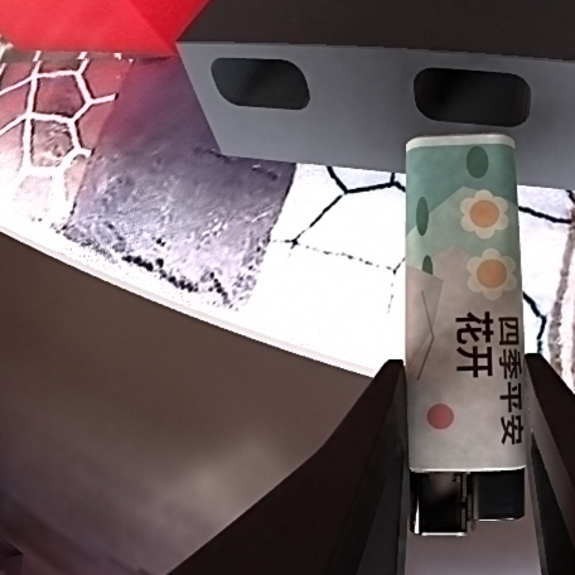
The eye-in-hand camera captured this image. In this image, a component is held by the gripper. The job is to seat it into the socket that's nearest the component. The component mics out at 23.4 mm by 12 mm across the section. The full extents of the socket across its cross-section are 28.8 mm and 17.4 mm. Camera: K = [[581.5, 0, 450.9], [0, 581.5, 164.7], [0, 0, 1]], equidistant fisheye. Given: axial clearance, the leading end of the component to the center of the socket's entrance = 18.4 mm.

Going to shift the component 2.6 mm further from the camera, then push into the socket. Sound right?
No. Swing the component's rear end 13 deg to the left and 19 deg nearer to the camera, pivoting on its leading end. Then make that move, and slide it straight in.
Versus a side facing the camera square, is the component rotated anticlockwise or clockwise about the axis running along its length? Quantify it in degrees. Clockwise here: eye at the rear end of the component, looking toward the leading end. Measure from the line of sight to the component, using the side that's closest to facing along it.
Anticlockwise, 2 deg
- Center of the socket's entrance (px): (471, 98)
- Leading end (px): (460, 144)
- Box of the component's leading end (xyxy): [406, 131, 514, 155]
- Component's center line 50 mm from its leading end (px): (465, 380)
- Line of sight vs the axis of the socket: 42 deg
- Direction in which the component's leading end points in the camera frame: [-0.02, -0.93, 0.36]
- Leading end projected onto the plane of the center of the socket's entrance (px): (472, 89)
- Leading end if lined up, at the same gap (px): (460, 152)
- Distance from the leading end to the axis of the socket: 2.7 mm
